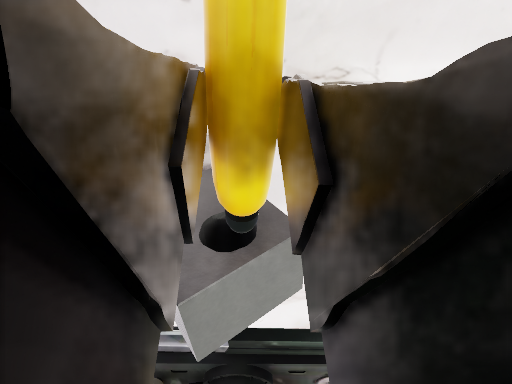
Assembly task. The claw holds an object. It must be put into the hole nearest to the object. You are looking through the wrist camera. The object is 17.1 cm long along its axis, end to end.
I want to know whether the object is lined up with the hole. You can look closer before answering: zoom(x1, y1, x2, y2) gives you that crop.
zoom(100, 60, 380, 340)
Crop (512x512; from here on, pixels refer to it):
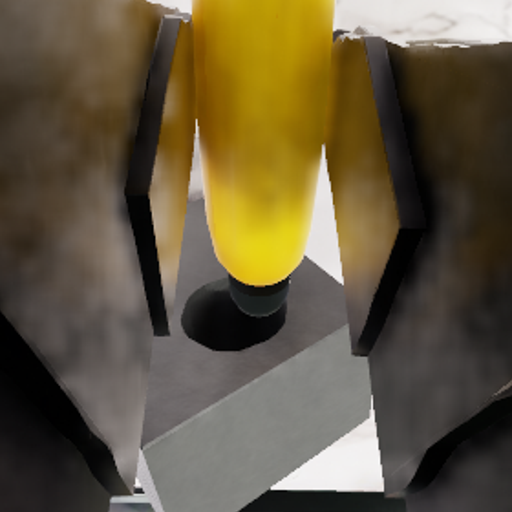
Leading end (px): (259, 301)
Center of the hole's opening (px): (234, 310)
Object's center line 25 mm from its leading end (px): (260, 212)
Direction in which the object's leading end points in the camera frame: [-0.04, 0.71, 0.71]
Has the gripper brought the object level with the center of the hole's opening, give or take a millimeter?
No
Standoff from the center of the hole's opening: 5.7 mm
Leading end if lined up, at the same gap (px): (231, 291)
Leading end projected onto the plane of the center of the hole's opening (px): (261, 320)
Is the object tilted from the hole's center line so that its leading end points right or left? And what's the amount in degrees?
5° left
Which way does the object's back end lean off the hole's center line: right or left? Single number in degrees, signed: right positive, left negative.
5
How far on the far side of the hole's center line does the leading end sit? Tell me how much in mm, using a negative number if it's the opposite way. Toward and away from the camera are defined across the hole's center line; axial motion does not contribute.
-4.3
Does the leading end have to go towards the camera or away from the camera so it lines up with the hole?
Away
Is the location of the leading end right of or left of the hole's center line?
Right
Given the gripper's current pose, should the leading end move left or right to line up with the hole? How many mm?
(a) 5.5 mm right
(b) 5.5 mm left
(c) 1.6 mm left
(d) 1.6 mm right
b
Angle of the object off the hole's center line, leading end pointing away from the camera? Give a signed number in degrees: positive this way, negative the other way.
8
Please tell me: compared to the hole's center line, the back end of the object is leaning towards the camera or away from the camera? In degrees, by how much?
8° towards
